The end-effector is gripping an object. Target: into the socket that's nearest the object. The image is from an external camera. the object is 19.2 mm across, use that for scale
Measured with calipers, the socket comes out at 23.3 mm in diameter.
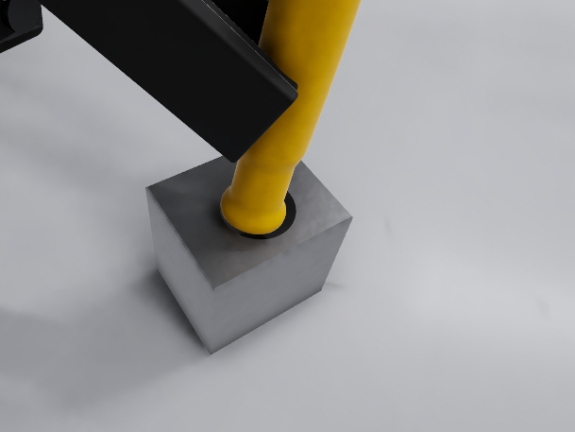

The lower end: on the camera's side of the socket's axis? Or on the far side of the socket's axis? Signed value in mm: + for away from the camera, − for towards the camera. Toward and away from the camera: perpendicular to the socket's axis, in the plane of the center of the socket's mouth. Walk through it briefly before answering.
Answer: Lower end at (251,212), socket at (257,207)
Gap along the axis ≈ 2.4 mm
Pushed straight in, it lands at (251,217)
Its miss has a component of 10.7 px towards the camera
Scale that way ≈ 2.66 px/mm
Offset = 10.7 / 2.66 = 4.0 mm
Final answer: -4.0
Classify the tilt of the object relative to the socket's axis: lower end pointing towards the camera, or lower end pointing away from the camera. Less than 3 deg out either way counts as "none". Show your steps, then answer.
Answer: Lower end at (251,212)
50 mm back along its center line: (298,54)
If it were straight, that would be at (272,70)
The difference has a component of 22.8 px away from the camera
At about 2.87 px/mm, that's 22.8 / 2.87 = 7.9 mm
Its tail end leans asin(7.9 / 50) = 9° that way, so its lower end points towards the camera
Final answer: towards
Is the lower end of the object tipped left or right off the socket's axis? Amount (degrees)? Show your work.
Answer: Lower end at (251,212)
50 mm back along its center line: (298,54)
If it were straight, that would be at (272,70)
The difference has a component of 23.3 px right
At about 4.64 px/mm, that's 23.3 / 4.64 = 5.0 mm
Its tail end leans asin(5.0 / 50) = 6° that way, so its lower end points left
Final answer: 6 deg left
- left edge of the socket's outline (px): (219,201)
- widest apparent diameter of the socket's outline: 77 px
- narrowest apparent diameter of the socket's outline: 61 px
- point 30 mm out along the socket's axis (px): (269,135)
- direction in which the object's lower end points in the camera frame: [-0.20, 0.68, 0.71]
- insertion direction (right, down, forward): [-0.08, 0.57, 0.82]
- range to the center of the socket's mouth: 14.8 cm
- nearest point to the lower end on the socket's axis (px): (258,202)
